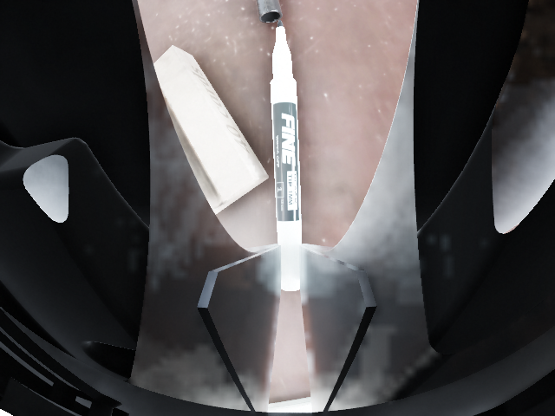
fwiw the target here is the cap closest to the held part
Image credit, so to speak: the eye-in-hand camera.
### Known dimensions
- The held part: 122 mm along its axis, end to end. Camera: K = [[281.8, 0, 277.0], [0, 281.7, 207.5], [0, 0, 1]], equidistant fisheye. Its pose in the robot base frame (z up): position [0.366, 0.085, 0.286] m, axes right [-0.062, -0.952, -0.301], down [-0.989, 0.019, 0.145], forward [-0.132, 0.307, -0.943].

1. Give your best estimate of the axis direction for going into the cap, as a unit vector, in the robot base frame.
[0.99, 0.11, 0.02]
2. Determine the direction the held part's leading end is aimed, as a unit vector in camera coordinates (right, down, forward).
[-0.04, -1.00, -0.05]
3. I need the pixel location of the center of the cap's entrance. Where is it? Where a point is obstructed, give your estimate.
[270, 17]
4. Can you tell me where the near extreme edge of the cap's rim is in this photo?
[269, 12]
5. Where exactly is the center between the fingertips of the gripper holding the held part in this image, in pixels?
[289, 253]
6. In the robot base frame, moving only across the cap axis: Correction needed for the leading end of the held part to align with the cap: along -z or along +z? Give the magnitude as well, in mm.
1.1 mm +z
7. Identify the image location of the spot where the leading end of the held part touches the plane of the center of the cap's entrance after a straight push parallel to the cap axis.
[279, 16]
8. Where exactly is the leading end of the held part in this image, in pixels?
[279, 19]
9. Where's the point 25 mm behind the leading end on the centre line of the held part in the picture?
[282, 64]
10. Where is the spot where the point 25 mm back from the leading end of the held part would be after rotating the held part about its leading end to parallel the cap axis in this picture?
[289, 65]
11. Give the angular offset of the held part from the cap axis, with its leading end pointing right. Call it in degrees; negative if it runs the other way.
7
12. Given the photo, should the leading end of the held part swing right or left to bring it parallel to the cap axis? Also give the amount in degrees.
7° left
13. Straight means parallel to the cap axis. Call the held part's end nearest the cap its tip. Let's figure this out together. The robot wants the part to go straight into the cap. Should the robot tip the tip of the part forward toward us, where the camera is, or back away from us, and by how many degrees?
Forward toward us, 4 degrees.
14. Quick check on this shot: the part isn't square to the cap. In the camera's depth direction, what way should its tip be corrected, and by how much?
Toward the camera, 4°
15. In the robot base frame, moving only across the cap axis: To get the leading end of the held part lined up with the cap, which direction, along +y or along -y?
+y
